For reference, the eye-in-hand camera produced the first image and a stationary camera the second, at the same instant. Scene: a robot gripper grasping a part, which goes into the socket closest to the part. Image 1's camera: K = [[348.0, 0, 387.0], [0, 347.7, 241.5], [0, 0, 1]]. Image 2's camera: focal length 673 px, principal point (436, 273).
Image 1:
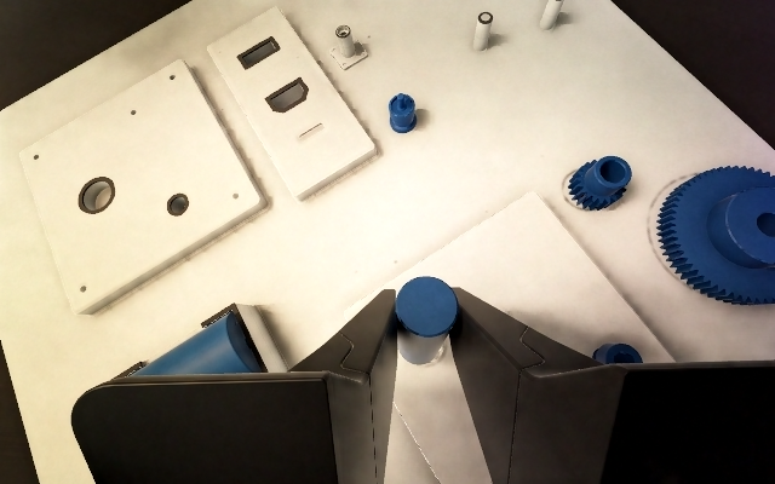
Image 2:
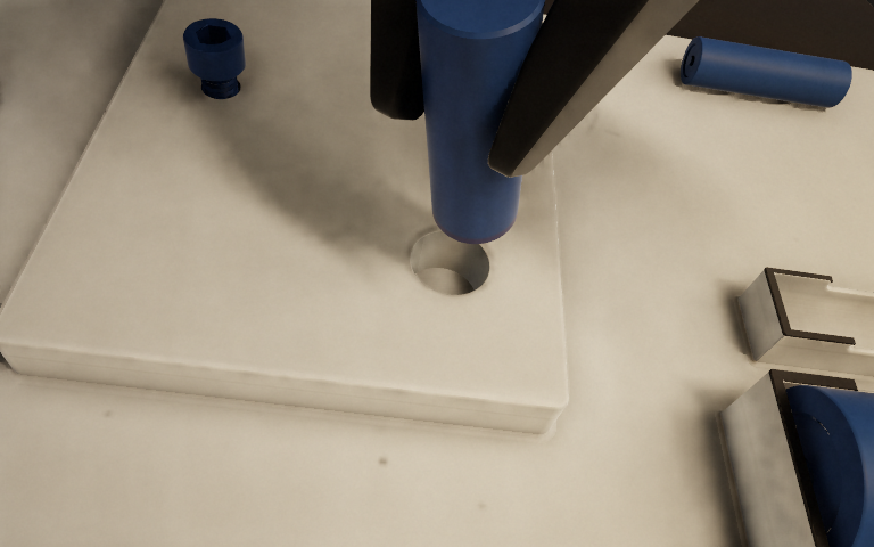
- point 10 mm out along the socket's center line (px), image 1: (424, 343)
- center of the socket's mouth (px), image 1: (424, 342)

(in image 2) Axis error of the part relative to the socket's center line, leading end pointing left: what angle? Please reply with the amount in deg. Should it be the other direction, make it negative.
-8

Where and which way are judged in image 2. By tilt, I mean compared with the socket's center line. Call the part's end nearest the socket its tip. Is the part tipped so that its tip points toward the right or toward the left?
Its tip points toward the right.
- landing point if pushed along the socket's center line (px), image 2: (457, 269)
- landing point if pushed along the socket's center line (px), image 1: (419, 341)
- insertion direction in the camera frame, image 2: [-0.15, 0.58, 0.80]
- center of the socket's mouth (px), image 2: (450, 261)
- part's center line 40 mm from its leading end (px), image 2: (478, 44)
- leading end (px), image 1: (418, 342)
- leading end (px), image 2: (474, 208)

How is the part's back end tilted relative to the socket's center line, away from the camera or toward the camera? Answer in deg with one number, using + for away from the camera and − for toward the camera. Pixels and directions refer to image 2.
-11
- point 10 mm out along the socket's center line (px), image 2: (458, 231)

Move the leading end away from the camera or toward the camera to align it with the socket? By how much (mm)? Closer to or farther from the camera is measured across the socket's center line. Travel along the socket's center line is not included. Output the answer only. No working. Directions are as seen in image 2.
away, 1 mm

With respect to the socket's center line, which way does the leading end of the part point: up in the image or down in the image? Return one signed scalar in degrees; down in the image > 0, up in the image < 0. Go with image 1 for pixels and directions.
13
